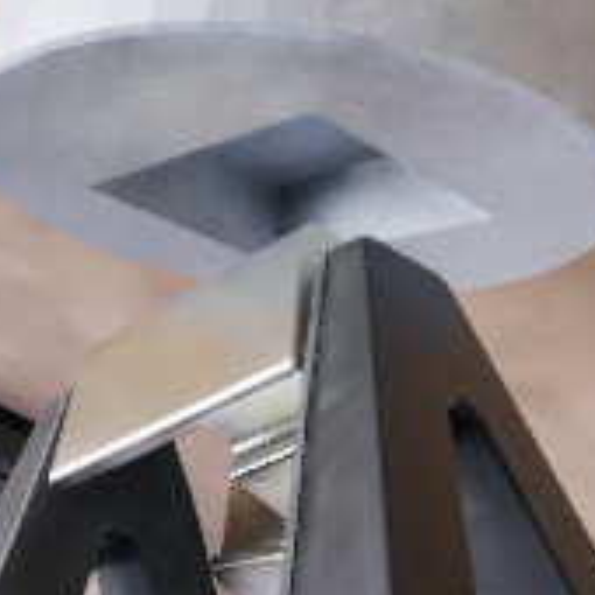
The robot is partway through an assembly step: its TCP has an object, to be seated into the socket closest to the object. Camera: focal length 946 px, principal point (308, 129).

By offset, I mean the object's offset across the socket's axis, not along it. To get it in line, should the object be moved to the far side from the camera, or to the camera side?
To the far side from the camera, 2.6 mm.
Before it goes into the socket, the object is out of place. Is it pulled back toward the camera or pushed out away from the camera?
Pulled back
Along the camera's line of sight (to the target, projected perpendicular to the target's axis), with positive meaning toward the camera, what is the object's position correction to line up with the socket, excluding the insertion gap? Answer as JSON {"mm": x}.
{"mm": -2.6}
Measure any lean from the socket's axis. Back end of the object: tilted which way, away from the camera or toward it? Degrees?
Toward the camera, 23°
